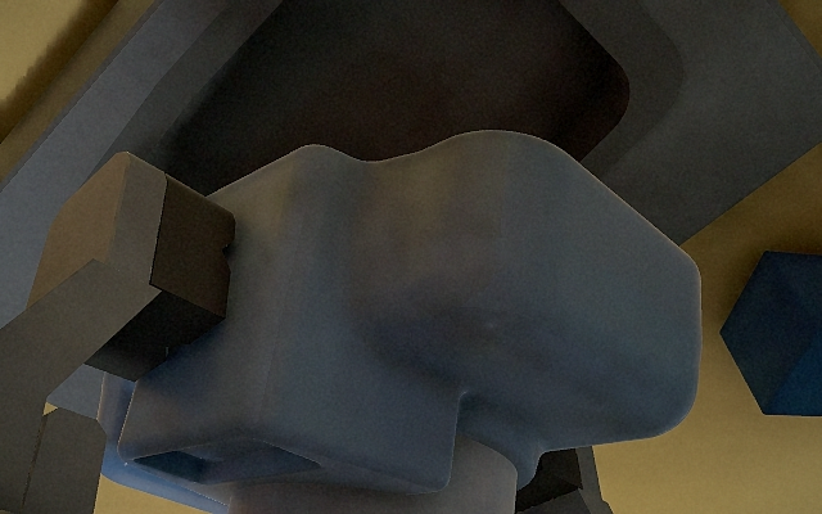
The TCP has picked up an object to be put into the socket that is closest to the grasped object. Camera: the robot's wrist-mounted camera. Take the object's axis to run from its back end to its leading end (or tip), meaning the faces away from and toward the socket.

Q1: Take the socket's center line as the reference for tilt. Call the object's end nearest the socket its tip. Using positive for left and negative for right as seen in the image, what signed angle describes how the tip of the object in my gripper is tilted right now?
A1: -16°
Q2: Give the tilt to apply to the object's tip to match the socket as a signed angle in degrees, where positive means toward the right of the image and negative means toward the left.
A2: -16°
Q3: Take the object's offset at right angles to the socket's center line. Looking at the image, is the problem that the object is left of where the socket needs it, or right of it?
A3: It's right of it.
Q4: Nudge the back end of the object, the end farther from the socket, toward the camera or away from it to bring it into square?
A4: Toward the camera
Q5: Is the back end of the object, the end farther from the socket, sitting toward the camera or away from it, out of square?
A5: Away from it
